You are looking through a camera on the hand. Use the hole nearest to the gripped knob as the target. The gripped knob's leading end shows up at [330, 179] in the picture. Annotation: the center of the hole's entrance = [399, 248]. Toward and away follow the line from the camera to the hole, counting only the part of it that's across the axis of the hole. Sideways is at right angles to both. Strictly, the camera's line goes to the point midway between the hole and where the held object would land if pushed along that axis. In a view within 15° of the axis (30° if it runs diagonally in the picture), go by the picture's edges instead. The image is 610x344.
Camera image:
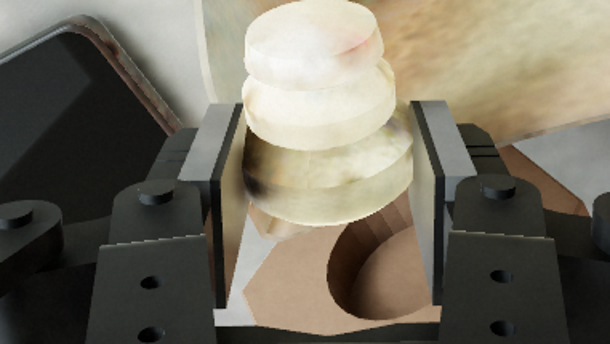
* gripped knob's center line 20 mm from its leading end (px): [319, 95]
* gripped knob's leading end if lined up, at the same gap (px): [317, 119]
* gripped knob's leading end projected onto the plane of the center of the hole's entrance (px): [419, 315]
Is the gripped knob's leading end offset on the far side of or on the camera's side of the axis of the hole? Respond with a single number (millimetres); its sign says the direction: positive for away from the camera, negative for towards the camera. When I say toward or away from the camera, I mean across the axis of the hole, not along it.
-21.3
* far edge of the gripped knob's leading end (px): [307, 139]
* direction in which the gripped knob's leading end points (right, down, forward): [0.10, 0.90, 0.42]
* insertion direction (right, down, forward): [0.44, 0.78, 0.44]
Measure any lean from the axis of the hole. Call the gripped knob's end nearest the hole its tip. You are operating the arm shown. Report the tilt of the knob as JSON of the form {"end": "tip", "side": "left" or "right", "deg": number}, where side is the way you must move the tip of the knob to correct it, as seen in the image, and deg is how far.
{"end": "tip", "side": "right", "deg": 20.6}
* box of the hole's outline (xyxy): [326, 186, 475, 320]
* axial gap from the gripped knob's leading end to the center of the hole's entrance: 44.8 mm
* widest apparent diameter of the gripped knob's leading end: 153 px
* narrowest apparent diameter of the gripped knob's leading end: 96 px
